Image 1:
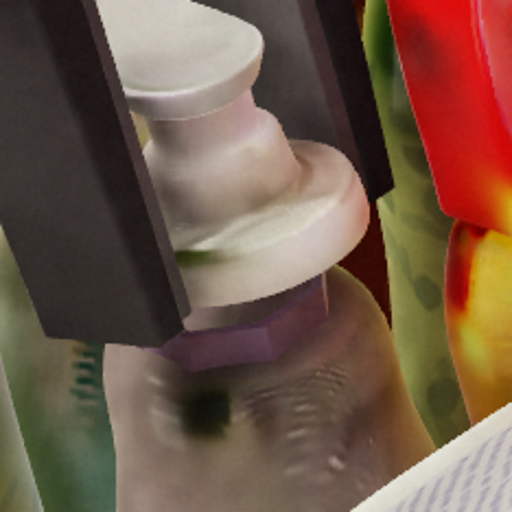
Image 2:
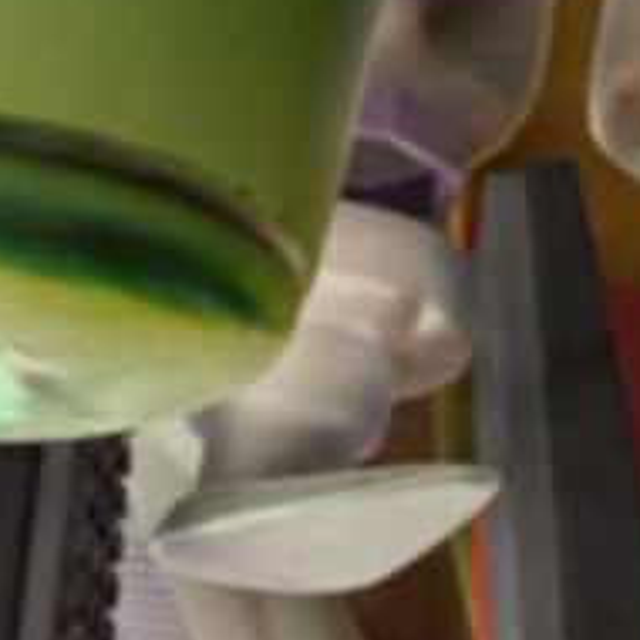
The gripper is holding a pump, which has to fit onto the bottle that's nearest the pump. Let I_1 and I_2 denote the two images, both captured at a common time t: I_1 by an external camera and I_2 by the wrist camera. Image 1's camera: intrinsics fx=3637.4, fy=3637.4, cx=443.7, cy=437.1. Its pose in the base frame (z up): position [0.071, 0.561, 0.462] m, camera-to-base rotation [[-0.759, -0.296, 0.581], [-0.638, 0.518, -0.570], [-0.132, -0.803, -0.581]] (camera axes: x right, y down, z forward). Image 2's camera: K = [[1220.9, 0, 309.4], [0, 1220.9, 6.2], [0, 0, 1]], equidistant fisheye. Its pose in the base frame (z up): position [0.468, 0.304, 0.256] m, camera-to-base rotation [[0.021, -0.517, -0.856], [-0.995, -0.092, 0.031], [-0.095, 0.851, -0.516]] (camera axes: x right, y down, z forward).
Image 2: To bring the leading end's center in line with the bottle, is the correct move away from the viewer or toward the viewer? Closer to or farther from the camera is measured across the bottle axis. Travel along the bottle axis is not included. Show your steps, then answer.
Image 2: leading end at [314, 274], bottle at [321, 184]
Image 1: leading end at [251, 247], bottle at [224, 278]
Let g be the gap along the axis, d the offset away from image 2's camera, and s the offset to the right in image 2
s ≈ 0.2 mm
In image 2 it looks 8.4 mm out along the axis: 0.92 g + 0.39 d = 8.4
In image 1 it looks 3.2 mm out along the axis: 0.84 g - 0.41 d + 0.35 s = 3.2
Solving: g = 6.6 mm, d = 5.9 mm
Answer: Toward
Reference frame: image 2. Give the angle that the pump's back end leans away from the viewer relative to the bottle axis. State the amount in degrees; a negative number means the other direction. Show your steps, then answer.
If it were straight, the pump would be seen about 71° from end-on
It's seen about 63° from end-on
Its back end leans 71 - 63 = 8° toward the viewer, so its leading end points away from the viewer
Answer: -8
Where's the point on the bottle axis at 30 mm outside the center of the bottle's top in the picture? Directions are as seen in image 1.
[183, 75]
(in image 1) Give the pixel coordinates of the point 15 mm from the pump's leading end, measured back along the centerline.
[218, 142]
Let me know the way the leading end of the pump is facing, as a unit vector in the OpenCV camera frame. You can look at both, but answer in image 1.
[0.24, 0.84, 0.49]
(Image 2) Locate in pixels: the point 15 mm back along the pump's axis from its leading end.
[299, 425]
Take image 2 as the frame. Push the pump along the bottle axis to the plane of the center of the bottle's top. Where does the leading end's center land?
[321, 208]
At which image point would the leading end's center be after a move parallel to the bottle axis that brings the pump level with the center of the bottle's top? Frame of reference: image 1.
[259, 290]
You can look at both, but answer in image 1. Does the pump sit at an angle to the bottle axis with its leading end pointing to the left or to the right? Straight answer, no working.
Right
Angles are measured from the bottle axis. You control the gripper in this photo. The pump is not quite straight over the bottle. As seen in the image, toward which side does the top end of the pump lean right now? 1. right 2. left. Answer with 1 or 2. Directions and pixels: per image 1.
2
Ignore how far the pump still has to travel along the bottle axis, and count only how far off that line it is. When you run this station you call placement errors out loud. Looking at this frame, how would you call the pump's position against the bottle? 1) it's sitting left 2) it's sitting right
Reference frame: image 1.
2
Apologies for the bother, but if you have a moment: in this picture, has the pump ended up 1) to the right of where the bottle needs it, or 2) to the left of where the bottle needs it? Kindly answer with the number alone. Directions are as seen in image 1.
1
